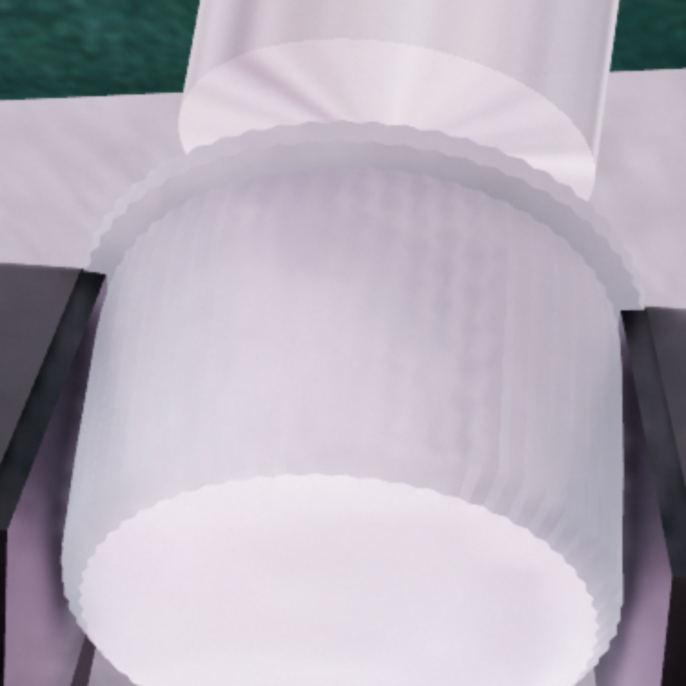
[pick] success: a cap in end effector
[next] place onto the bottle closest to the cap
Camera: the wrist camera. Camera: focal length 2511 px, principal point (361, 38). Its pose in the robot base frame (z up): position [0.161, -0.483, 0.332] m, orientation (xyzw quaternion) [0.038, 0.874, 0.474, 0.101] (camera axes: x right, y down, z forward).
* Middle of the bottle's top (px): (385, 158)
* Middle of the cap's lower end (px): (363, 307)
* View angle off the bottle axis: 61°
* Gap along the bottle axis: 8.0 mm
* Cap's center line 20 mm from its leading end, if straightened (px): (314, 617)
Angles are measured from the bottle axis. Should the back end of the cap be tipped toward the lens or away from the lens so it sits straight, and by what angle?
Away from the lens, 12°
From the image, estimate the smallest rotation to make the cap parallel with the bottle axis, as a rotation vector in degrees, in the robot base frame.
[-10, 6, 0]
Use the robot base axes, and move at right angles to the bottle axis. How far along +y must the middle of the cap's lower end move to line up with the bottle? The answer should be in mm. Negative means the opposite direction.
-4.5
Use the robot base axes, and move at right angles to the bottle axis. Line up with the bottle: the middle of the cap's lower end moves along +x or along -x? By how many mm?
-x, 1.0 mm
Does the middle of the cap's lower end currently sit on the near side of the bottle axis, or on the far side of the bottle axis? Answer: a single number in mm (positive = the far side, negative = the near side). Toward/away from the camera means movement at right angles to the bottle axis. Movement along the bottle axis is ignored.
4.6
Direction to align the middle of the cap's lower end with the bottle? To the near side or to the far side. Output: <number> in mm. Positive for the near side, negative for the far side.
4.6
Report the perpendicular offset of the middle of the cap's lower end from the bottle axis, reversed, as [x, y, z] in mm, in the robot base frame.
[-1.0, -4.5, 0.0]
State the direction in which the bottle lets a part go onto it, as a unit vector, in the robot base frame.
[0.00, 0.00, -1.00]
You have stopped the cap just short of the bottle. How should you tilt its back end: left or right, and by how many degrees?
Left, 3°
